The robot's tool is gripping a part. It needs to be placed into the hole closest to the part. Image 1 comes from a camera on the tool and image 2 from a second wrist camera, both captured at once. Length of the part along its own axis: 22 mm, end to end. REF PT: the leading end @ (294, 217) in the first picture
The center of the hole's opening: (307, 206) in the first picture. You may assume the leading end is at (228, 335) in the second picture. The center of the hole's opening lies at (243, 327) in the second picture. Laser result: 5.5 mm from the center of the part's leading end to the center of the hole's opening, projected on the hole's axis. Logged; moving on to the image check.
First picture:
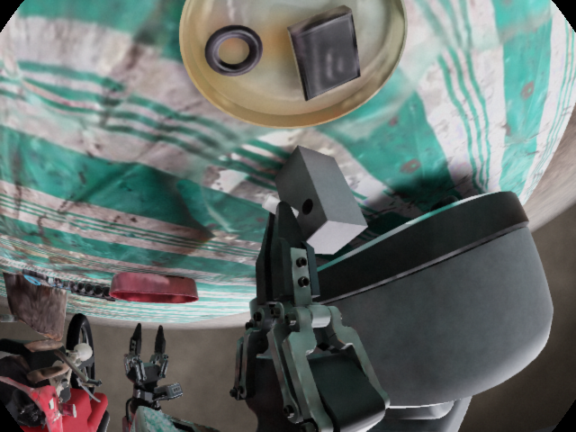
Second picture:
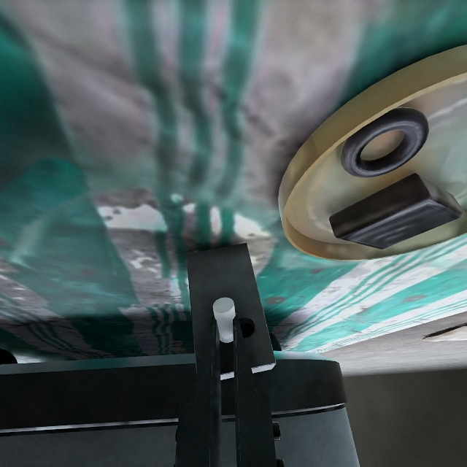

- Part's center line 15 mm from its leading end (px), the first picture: (274, 206)
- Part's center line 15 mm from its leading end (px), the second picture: (223, 315)
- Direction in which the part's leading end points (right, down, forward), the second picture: [0.14, 0.83, 0.54]
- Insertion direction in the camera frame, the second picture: [0.07, 0.54, 0.84]
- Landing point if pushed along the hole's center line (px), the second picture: (229, 337)
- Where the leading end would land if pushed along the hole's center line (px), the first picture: (301, 218)
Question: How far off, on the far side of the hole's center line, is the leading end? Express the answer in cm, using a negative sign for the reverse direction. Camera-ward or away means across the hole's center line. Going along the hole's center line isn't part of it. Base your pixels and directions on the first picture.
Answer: +0.4
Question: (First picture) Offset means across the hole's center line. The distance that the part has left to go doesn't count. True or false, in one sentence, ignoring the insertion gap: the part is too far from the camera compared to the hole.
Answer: True, it is too far from the camera.
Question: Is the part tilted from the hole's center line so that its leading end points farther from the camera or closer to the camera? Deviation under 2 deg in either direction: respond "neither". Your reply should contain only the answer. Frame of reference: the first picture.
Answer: Closer
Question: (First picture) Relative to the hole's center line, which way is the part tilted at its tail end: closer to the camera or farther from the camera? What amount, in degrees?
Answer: 17 deg farther
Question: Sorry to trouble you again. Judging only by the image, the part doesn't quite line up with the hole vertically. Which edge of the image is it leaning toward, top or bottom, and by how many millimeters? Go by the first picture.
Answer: Bottom, 8 mm
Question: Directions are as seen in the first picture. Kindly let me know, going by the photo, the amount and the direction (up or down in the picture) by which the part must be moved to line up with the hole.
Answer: Up, 8 mm
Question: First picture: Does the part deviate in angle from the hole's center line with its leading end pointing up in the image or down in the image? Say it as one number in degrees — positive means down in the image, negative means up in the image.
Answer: +18
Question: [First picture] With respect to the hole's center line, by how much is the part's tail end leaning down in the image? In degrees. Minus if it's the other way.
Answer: -18
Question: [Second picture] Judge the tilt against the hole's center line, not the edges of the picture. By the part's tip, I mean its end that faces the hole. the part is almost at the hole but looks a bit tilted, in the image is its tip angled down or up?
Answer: its tip is angled down.
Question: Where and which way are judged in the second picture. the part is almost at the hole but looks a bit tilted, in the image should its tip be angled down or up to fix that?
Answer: its tip should be angled up.
